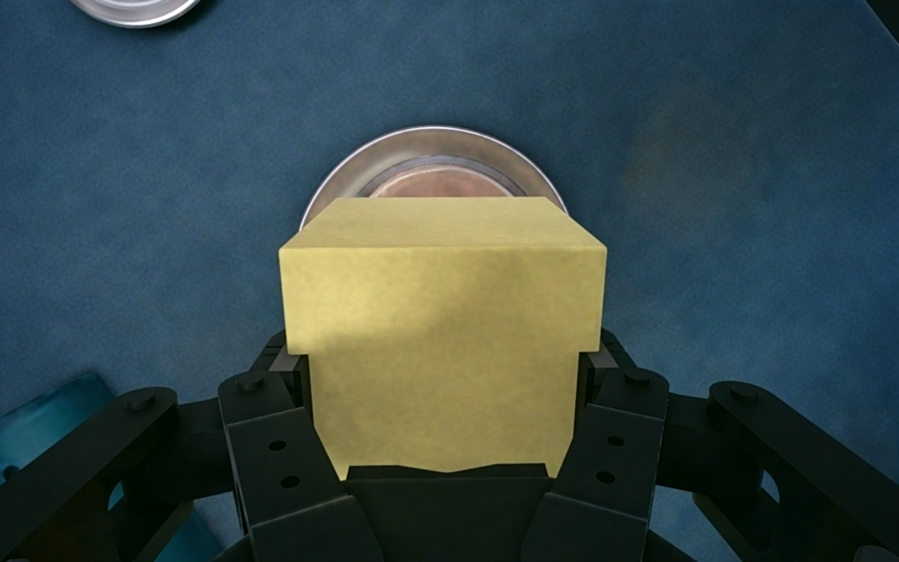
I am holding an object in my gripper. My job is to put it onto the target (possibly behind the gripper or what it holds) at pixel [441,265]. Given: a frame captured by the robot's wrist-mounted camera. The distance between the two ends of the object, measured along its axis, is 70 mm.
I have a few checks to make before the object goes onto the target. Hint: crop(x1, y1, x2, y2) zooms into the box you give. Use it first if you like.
crop(150, 30, 640, 520)
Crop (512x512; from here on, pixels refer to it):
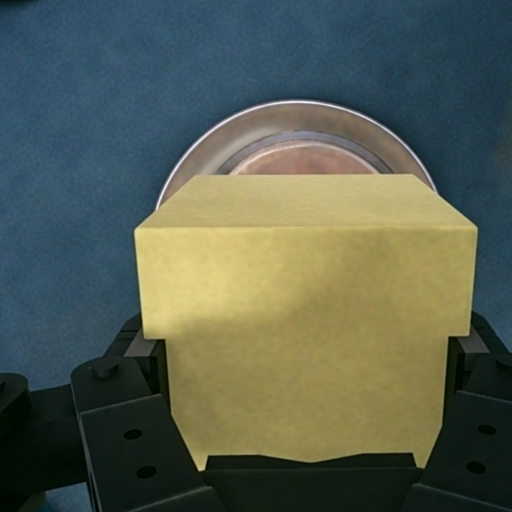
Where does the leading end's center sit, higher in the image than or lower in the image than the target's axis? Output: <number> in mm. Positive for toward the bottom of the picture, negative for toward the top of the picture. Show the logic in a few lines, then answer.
Leading end at (304, 280), target at (305, 246)
Gap along the axis ≈ 16.4 mm
Pushed straight on, it lands at (305, 276)
Its miss has a component of 30.0 px toward the bottom of the picture
Scale that way ≈ 2.79 px/mm
Offset = 30.0 / 2.79 = 10.8 mm
=> 10.8
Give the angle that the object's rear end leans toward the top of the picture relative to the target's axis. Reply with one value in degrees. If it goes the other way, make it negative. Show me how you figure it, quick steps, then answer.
Leading end at (304, 280)
50 mm back along its center line: (306, 344)
If it were straight, that would be at (304, 297)
The difference has a component of 48.3 px toward the bottom of the picture
At about 4.01 px/mm, that's 48.3 / 4.01 = 12.0 mm
Its rear end leans asin(12.0 / 50) = 14° that way, so its leading end points toward the top of the picture
=> -14
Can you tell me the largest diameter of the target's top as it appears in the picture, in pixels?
233 px
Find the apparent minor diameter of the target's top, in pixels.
229 px
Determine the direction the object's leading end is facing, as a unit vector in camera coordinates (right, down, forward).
[-0.02, -0.29, 0.96]
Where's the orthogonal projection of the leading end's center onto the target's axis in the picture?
(304, 247)
